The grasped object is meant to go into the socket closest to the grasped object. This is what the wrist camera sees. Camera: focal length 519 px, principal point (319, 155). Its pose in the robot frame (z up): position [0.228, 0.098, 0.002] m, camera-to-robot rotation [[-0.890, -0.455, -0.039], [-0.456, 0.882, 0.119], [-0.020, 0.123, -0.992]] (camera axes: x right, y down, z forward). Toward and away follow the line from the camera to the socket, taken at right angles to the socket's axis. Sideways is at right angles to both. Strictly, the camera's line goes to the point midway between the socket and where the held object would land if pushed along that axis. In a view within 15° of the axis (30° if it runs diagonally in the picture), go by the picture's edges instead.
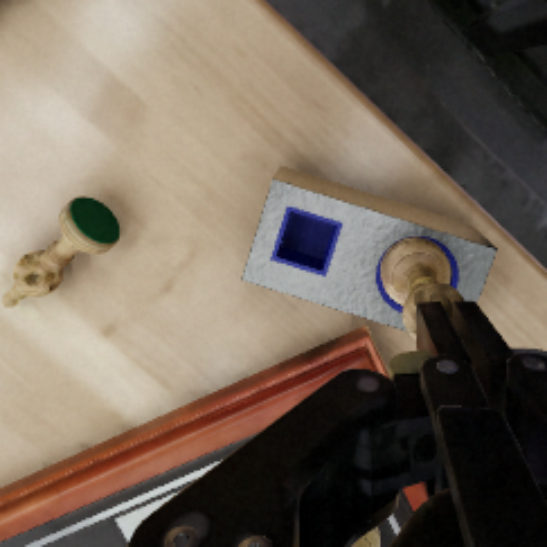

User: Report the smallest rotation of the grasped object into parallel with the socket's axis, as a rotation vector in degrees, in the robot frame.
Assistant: [0, 1, 0]

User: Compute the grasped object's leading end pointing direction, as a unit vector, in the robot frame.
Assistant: [0.02, -0.01, -1.00]

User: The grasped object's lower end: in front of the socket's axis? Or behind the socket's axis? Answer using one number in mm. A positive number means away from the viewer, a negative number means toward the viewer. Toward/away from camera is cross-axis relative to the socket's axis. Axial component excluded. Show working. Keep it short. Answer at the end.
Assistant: Leading end at (413, 269), socket at (417, 276)
Gap along the axis ≈ 1.5 mm
Pushed straight in, it lands at (413, 267)
Its miss has a component of 9.1 px toward the viewer
Scale that way ≈ 2.3 px/mm
Offset = 9.1 / 2.3 = 4.0 mm
Answer: -4.0

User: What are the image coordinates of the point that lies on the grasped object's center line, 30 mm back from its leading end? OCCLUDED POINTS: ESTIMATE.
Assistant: (428, 298)

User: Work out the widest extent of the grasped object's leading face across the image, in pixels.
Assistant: 68 px

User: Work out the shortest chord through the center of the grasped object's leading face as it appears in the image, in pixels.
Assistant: 64 px

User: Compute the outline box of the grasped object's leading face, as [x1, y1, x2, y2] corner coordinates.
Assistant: [379, 236, 447, 301]

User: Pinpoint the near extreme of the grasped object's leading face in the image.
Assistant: (399, 239)

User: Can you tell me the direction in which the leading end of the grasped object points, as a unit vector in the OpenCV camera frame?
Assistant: [0.01, -0.14, 0.99]

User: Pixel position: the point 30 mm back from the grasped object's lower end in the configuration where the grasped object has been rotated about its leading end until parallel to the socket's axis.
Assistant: (427, 297)
